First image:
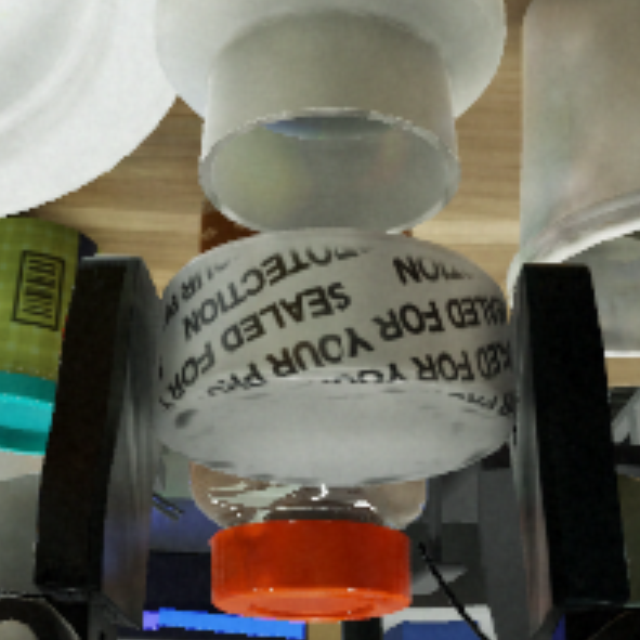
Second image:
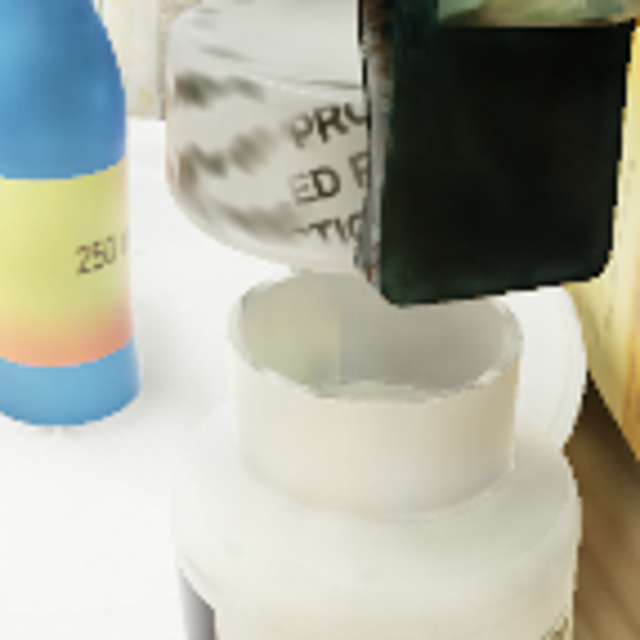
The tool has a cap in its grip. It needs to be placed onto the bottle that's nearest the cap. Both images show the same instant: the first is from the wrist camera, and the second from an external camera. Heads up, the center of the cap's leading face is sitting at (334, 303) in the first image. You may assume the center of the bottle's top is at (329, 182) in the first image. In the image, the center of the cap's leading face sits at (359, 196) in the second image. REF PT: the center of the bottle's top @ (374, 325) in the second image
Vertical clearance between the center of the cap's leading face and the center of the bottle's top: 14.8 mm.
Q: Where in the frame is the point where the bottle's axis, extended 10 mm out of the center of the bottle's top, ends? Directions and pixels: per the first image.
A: (330, 257)
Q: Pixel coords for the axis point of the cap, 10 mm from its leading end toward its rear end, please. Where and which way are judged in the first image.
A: (334, 383)
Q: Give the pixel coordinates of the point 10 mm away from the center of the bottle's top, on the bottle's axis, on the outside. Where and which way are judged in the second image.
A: (376, 237)
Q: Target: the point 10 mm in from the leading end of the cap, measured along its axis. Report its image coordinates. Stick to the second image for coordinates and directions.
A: (363, 99)
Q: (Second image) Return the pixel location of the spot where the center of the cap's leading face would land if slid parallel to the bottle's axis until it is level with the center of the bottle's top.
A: (356, 329)
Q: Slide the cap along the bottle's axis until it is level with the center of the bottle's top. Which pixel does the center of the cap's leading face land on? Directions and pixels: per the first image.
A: (332, 192)
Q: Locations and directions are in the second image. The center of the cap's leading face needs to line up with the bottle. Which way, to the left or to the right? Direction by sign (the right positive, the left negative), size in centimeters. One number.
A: 0.19
